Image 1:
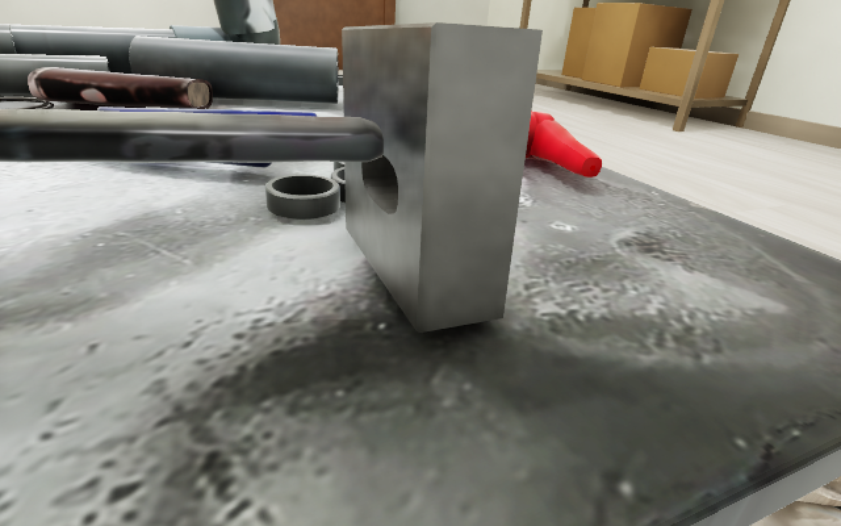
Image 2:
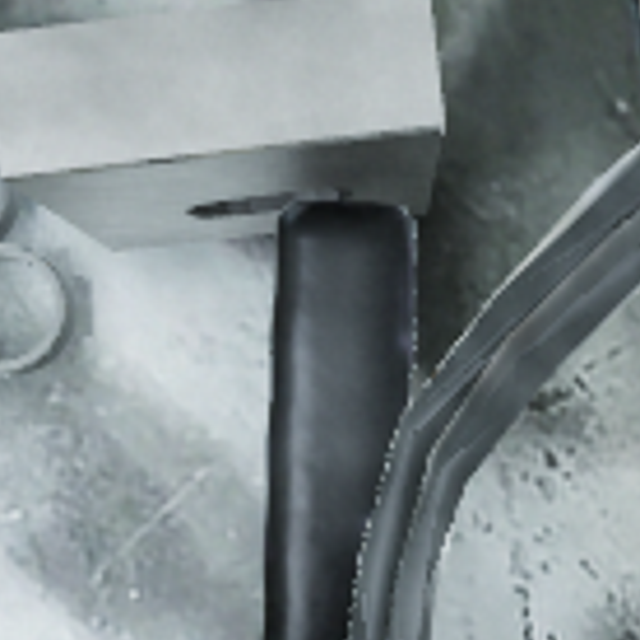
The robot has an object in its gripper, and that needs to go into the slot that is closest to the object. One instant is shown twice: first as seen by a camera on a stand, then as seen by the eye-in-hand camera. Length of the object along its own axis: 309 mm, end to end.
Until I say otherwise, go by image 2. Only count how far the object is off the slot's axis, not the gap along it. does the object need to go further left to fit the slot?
yes
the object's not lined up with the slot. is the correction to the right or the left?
to the left
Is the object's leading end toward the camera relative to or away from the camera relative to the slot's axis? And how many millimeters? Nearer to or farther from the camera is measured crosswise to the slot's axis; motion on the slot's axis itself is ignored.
Toward, 11.2 mm
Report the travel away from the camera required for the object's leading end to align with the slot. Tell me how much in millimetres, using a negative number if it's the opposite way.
11.2
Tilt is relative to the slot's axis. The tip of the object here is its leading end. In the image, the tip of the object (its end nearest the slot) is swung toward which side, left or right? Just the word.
right
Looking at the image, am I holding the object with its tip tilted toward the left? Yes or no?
No
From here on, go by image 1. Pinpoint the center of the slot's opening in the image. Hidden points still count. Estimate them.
(378, 178)
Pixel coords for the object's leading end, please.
(379, 138)
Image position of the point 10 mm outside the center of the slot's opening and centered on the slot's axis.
(330, 181)
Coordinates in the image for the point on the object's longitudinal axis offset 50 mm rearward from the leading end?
(56, 134)
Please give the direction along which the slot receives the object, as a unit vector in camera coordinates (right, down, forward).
[0.93, -0.11, 0.35]
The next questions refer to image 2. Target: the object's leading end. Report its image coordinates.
(347, 201)
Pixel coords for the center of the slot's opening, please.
(270, 203)
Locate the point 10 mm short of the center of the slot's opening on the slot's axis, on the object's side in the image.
(277, 269)
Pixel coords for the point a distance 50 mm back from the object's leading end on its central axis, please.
(335, 550)
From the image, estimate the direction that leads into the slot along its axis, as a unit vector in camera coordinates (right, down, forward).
[-0.12, -0.99, -0.04]
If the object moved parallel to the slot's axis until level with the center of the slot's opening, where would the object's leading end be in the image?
(344, 177)
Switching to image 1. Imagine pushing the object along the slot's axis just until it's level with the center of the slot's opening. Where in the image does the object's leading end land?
(398, 138)
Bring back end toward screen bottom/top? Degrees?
Toward screen bottom, 2°
